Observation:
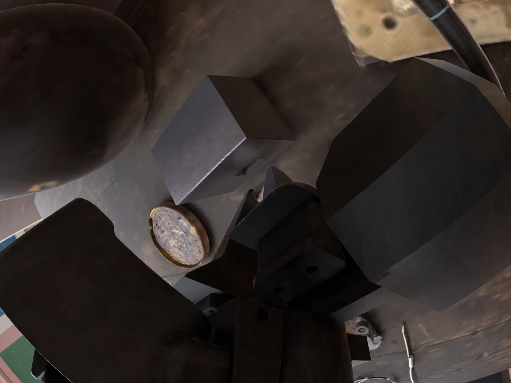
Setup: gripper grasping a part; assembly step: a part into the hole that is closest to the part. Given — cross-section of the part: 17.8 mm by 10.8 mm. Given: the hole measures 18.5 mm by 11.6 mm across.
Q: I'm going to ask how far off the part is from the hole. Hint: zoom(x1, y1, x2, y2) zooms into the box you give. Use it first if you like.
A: zoom(200, 130, 300, 230)
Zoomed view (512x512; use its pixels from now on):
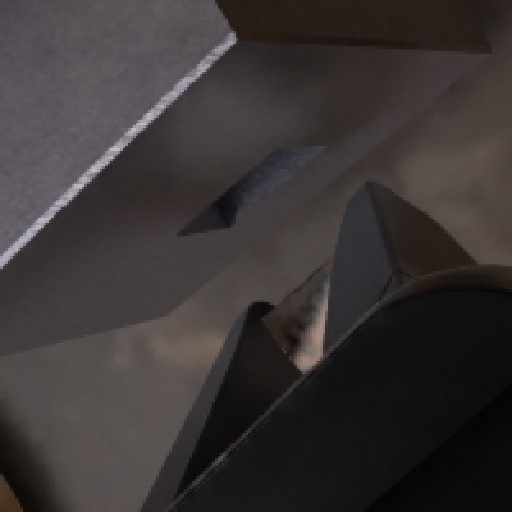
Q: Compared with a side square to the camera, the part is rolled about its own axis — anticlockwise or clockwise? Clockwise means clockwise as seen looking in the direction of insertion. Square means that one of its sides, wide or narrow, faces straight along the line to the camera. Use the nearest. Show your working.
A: Across its leading end, its midline runs from x=276, y=313 to x=384, y=218
Square to the camera, that would run from x=270, y=314 to x=388, y=219
So it's rolled about 20° anticlockwise
Final answer: anticlockwise
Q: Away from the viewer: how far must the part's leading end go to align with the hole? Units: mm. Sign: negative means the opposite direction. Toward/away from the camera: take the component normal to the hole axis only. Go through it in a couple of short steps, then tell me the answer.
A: Leading end at x=329, y=267, hole at x=250, y=191
Gap along the axis ≈ 13.5 mm
Pushed straight in, it lands at x=272, y=172
Its miss has a component of 5.2 px toward the viewer
Scale that way ≈ 2.28 px/mm
Offset = 5.2 / 2.28 = 2.3 mm
Final answer: 2.3
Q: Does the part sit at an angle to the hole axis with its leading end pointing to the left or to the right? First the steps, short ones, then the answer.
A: Leading end at x=329, y=267
10 mm back along its center line: x=382, y=333
If it were straight, that would be at x=372, y=339
The difference has a component of 11.6 px to the right
At about 8.63 px/mm, that's 11.6 / 8.63 = 1.3 mm
Its tail end leans asin(1.3 / 10) = 7° that way, so its leading end points to the left
Final answer: left
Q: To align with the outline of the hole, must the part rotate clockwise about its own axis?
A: no
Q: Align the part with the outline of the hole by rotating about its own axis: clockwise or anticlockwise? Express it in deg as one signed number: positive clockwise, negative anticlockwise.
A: -10
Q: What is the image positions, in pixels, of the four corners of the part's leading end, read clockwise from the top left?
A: x=258, y=320, x=369, y=222, x=398, y=215, x=293, y=306
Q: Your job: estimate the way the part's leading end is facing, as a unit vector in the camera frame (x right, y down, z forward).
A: [-0.61, -0.78, 0.12]
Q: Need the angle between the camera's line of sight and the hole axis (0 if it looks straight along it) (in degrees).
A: 74 degrees
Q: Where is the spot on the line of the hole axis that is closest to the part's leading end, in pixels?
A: x=306, y=284
